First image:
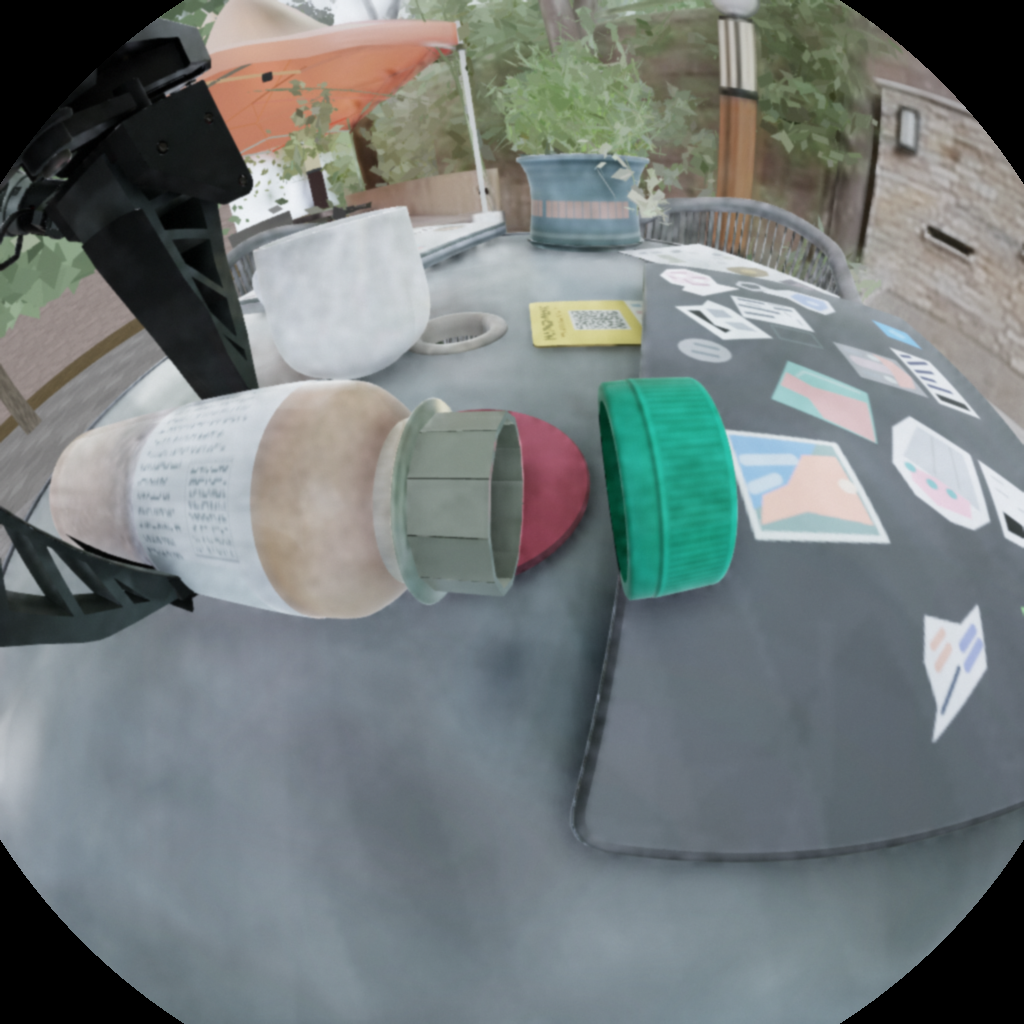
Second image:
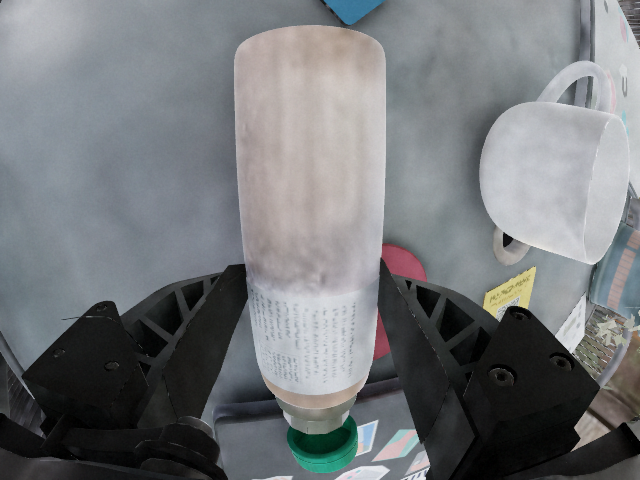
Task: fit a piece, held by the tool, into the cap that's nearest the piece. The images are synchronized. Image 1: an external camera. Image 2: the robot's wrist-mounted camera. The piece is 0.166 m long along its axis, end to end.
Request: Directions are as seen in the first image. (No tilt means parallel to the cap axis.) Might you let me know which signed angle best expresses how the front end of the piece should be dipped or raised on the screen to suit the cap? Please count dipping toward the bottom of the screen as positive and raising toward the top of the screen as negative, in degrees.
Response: -9°
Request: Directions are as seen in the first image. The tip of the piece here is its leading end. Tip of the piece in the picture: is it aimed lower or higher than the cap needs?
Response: lower
